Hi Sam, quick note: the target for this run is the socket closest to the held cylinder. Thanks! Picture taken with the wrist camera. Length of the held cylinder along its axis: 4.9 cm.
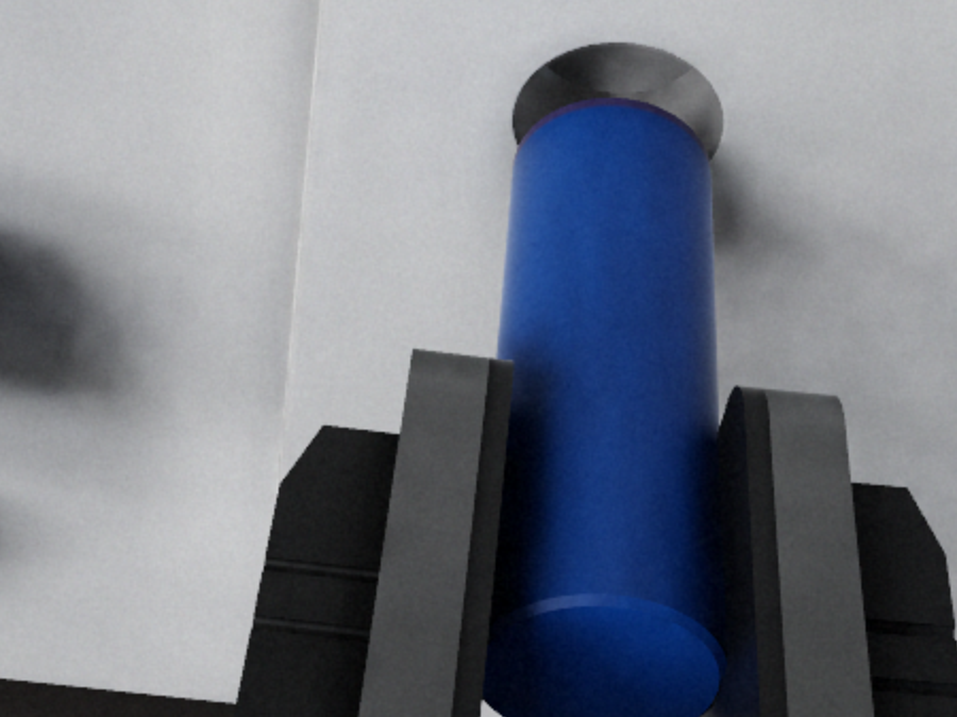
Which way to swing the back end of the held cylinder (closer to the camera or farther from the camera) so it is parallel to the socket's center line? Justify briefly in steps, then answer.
Leading end at [611, 171]
30 mm back along its center line: [604, 449]
If it were straight, that would be at [605, 463]
The difference has a component of 13.5 px closer to the camera
At about 8.75 px/mm, that's 13.5 / 8.75 = 1.5 mm
Its back end leans asin(1.5 / 30) = 3° that way, so its leading end points farther from the camera
Final answer: Farther
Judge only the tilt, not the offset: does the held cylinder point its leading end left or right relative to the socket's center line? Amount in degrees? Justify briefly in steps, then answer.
Leading end at [611, 171]
30 mm back along its center line: [604, 449]
If it were straight, that would be at [605, 463]
The difference has a component of 1.6 px left
At about 14.19 px/mm, that's 1.6 / 14.19 = 0.1 mm
Its back end leans asin(0.1 / 30) = 0° that way
Final answer: 0°
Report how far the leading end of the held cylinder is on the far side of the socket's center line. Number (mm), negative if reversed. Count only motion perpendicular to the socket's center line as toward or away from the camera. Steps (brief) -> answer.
Leading end at [611, 171], socket at [618, 125]
Gap along the axis ≈ 0.8 mm
Pushed straight in, it lands at [611, 165]
Its miss has a component of 40.2 px farther from the camera
Scale that way ≈ 9.06 px/mm
Offset = 40.2 / 9.06 = 4.4 mm
Final answer: 4.4
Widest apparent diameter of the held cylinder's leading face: 198 px
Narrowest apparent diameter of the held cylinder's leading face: 150 px
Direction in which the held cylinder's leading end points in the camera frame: [0.02, -0.68, 0.73]
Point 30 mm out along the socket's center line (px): [612, 415]
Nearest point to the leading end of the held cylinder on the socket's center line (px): [618, 131]
